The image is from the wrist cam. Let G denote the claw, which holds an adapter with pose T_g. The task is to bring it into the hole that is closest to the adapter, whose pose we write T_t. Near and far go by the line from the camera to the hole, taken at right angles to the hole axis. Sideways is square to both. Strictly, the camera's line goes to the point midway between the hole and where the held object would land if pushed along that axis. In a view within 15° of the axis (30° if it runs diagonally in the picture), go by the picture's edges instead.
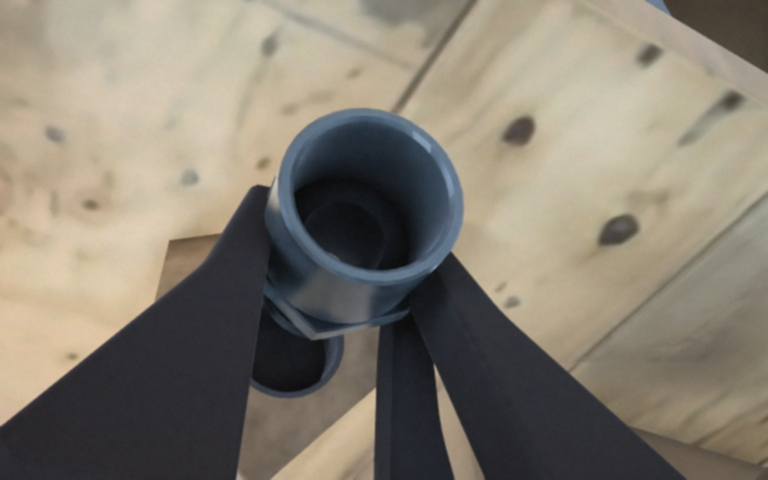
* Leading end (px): x=315, y=284
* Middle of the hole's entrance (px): x=287, y=340
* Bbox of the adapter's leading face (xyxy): [258, 230, 371, 339]
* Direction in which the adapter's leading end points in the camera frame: [-0.26, 0.34, 0.90]
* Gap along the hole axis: 33 mm
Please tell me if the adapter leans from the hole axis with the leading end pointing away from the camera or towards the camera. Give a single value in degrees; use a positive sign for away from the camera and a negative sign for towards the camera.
1
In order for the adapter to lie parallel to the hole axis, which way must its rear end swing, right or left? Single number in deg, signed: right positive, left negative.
-1
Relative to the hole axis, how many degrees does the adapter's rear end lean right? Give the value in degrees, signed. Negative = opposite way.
1
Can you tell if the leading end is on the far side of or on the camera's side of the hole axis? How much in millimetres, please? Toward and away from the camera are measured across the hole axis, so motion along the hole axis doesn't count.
Far side, 2 mm
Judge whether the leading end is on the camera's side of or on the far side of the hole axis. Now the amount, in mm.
Far side, 2 mm
